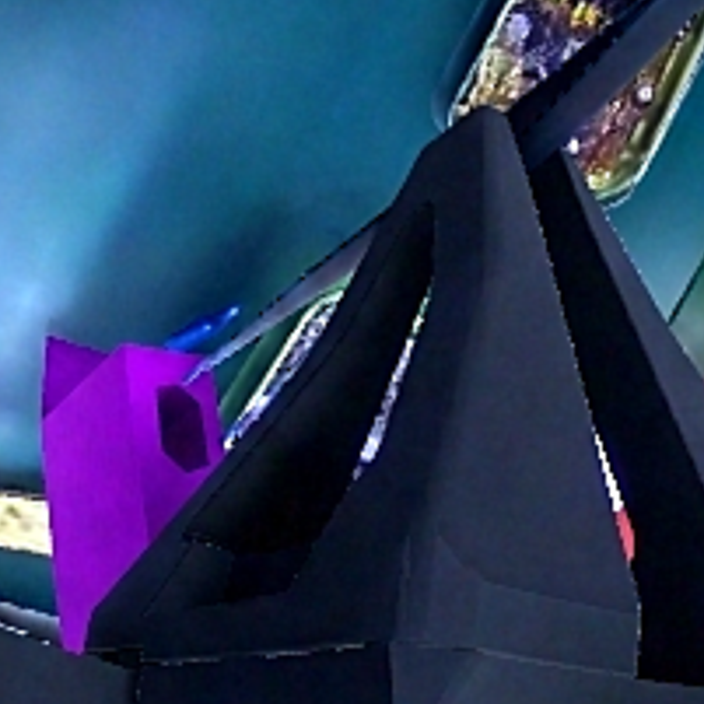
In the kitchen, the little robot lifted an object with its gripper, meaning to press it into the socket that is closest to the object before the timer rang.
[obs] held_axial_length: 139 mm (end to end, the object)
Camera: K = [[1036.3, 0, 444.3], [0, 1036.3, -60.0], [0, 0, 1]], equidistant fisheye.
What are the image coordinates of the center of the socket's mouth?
(181, 427)

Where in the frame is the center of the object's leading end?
(201, 412)

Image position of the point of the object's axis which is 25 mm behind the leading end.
(267, 359)

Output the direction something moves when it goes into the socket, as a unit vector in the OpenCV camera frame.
[-0.62, 0.66, 0.42]

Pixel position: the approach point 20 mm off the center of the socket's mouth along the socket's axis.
(234, 387)

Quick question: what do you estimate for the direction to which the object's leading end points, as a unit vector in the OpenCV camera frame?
[-0.60, 0.66, 0.45]

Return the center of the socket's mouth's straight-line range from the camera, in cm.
20.3 cm

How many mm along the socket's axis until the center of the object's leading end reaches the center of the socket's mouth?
6 mm

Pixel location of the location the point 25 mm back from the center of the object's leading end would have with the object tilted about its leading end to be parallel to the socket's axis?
(271, 358)

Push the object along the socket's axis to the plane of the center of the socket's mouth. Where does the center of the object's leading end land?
(187, 422)

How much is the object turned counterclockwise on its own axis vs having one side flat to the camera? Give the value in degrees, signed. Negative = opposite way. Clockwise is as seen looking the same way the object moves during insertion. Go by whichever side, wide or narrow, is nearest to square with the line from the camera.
-10

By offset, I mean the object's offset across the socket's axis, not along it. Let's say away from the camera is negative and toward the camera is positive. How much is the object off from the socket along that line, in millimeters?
-2 mm

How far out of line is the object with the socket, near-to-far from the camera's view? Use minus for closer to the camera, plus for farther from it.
+2 mm

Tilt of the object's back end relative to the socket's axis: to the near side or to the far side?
Near side

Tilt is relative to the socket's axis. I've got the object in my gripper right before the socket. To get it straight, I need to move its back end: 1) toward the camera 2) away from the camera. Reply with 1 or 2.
2

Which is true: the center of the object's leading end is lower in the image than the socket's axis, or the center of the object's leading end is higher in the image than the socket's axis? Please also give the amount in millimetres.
0 mm
